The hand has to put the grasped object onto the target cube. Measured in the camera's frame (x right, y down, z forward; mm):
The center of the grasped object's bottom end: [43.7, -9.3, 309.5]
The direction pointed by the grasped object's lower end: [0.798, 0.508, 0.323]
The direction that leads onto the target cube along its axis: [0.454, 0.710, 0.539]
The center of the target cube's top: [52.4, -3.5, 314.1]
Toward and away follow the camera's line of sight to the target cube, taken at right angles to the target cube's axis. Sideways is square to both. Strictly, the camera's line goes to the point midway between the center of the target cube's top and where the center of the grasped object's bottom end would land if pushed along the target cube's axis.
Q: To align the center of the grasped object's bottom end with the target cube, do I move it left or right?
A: Right

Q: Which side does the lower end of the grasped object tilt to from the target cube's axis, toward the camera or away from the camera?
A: Toward

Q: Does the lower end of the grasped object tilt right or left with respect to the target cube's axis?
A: Right
